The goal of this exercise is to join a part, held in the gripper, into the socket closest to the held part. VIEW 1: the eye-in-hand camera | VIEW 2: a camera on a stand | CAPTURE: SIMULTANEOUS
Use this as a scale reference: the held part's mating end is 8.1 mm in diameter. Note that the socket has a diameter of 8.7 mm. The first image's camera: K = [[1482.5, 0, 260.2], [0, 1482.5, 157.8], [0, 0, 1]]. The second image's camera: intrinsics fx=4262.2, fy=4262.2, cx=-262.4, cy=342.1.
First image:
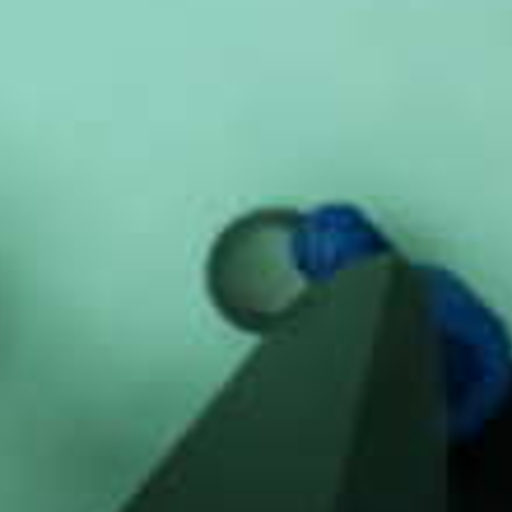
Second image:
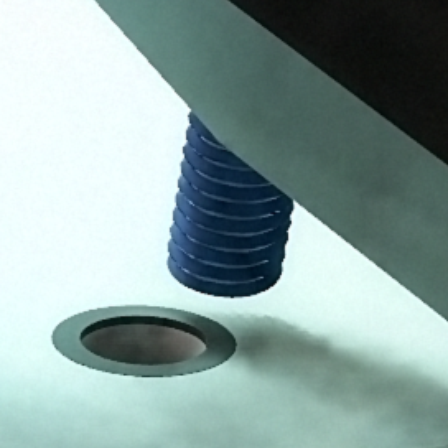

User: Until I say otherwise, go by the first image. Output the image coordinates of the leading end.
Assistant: [329, 239]
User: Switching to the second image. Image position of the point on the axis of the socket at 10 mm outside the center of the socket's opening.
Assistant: [150, 205]
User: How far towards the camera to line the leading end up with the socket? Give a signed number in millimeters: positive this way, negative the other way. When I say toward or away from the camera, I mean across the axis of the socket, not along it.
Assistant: 4
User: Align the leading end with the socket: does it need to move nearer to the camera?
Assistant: yes
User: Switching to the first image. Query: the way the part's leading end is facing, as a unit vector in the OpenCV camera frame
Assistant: [-0.26, -0.32, 0.91]
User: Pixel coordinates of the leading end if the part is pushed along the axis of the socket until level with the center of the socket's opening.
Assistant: [321, 230]
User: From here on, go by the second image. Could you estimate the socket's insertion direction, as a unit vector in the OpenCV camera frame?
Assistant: [-0.01, 0.92, 0.39]
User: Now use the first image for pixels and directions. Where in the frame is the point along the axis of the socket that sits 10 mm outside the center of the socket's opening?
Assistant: [288, 298]
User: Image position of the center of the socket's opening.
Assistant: [271, 272]
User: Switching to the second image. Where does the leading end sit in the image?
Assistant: [223, 267]
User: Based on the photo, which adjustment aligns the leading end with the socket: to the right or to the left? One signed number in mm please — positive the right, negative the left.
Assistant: -5
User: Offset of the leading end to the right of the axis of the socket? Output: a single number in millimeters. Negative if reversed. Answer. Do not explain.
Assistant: 5
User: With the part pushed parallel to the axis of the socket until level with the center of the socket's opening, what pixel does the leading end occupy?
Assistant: [220, 324]
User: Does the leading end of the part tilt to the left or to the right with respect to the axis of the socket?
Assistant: left
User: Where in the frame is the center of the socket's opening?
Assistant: [143, 340]
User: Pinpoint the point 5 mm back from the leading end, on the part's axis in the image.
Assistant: [233, 206]
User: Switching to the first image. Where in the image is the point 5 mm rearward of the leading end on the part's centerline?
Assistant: [346, 260]
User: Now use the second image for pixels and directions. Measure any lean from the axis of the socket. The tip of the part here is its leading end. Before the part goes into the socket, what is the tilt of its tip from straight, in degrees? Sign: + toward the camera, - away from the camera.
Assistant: -10°
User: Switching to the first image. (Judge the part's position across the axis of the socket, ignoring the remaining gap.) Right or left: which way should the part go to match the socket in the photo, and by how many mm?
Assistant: Left, 5 mm
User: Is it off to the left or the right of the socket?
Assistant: right
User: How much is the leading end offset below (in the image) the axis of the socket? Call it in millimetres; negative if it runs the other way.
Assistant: -4
